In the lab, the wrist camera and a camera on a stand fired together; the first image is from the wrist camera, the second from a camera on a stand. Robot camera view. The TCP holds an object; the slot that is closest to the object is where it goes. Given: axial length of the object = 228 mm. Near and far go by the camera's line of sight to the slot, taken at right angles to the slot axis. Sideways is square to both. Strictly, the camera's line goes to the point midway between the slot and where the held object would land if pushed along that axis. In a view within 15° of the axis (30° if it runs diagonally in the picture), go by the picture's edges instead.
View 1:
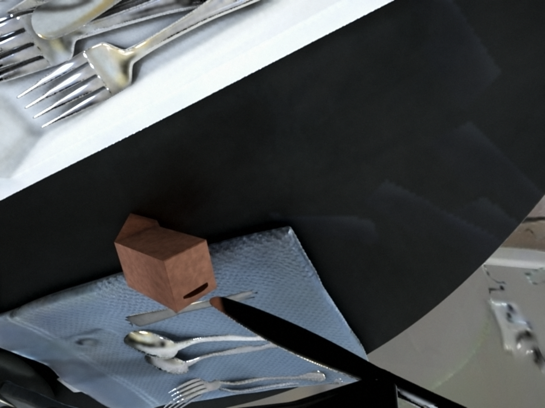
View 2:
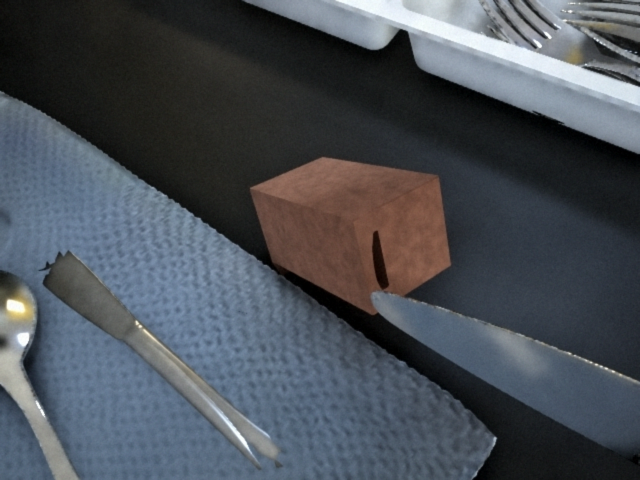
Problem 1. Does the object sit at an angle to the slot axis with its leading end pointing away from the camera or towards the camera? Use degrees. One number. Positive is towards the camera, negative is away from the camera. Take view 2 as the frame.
-1
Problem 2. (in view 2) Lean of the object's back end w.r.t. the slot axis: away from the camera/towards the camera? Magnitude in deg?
1° towards
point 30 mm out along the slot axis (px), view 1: [228, 306]
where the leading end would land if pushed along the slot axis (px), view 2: [363, 294]
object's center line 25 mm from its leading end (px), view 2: [439, 332]
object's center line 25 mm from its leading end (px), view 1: [238, 311]
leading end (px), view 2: [371, 298]
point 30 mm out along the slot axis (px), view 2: [463, 295]
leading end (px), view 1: [211, 298]
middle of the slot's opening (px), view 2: [378, 261]
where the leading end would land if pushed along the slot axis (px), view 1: [207, 296]
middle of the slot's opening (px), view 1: [196, 291]
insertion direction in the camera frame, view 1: [-0.73, -0.11, 0.68]
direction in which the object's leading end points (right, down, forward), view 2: [-0.55, -0.22, 0.81]
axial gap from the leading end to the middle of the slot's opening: 3.7 mm
